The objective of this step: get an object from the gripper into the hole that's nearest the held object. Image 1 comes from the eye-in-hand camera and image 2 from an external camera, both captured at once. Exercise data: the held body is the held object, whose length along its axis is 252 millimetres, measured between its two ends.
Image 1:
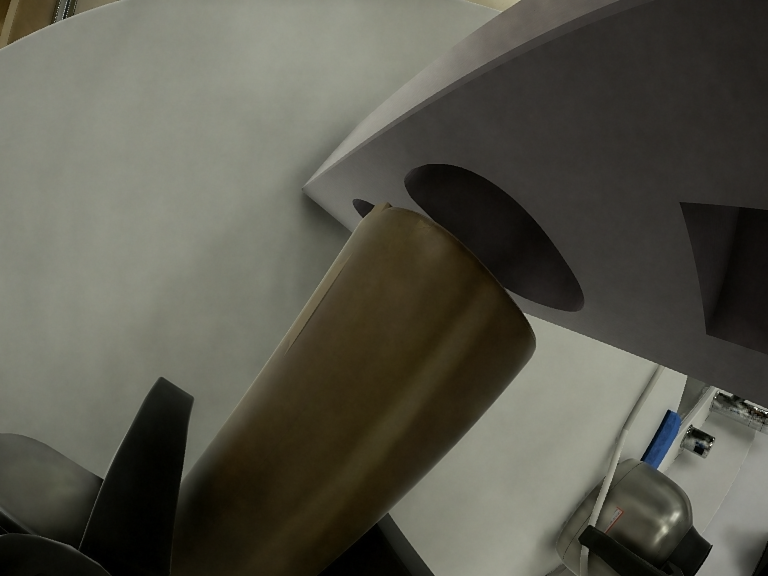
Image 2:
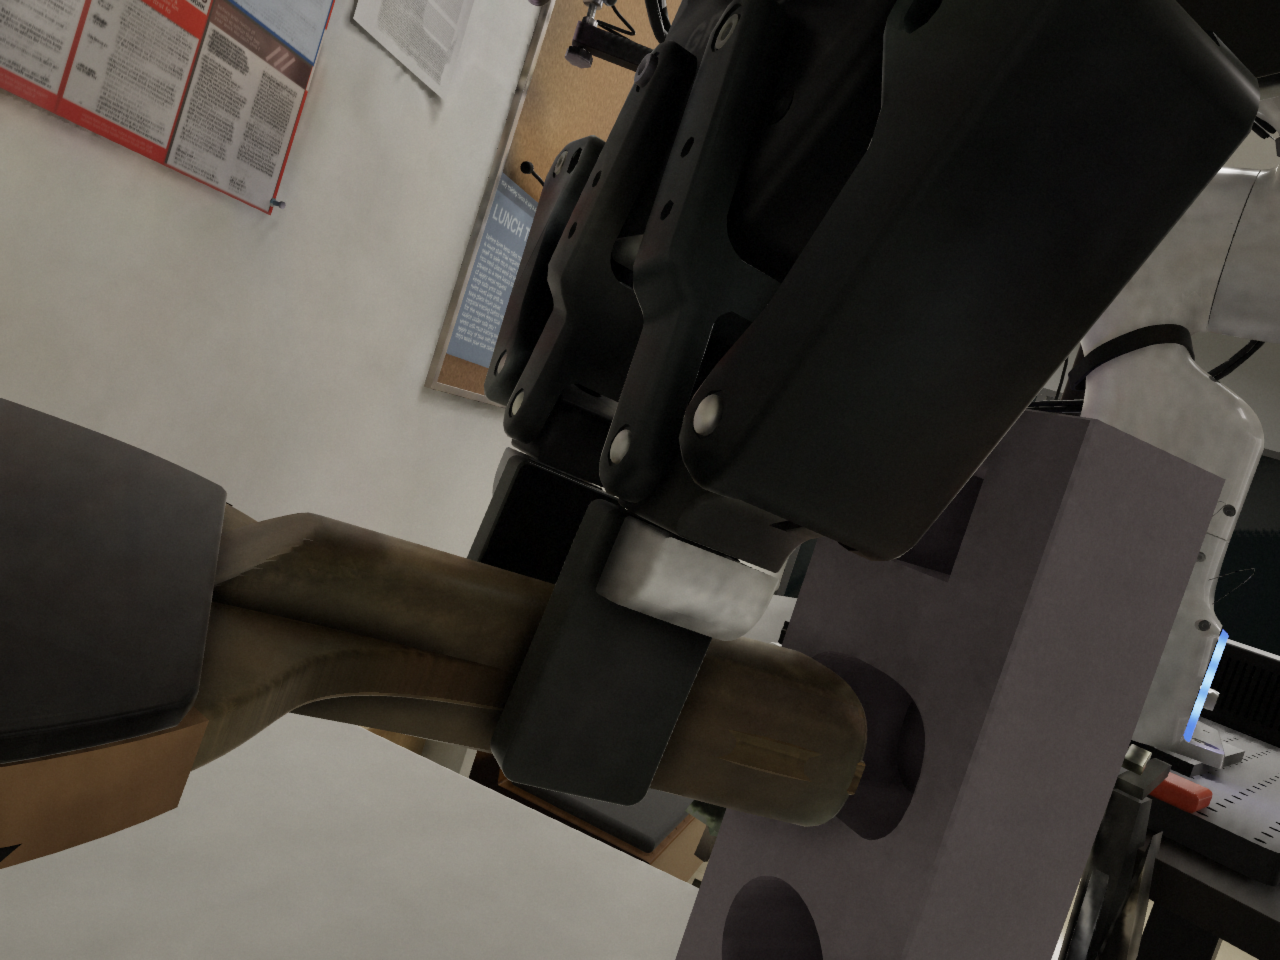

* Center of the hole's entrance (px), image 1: [494, 245]
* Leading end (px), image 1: [456, 278]
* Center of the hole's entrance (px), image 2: [845, 739]
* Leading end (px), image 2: [804, 735]
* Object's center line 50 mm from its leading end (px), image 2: [552, 674]
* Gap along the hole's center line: 0.81 cm
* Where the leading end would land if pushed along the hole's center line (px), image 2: [838, 740]
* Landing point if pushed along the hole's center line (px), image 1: [485, 238]
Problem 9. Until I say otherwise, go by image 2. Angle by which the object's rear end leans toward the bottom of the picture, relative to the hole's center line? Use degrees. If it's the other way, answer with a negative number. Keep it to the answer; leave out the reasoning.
-4.0
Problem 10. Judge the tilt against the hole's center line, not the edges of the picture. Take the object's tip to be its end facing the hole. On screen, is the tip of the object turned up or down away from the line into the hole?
down
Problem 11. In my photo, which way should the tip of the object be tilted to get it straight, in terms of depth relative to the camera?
Away from the camera
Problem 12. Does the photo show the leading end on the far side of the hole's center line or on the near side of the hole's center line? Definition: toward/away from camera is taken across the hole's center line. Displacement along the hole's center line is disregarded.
Far side
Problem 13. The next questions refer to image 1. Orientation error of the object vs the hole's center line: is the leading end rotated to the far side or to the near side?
Far side
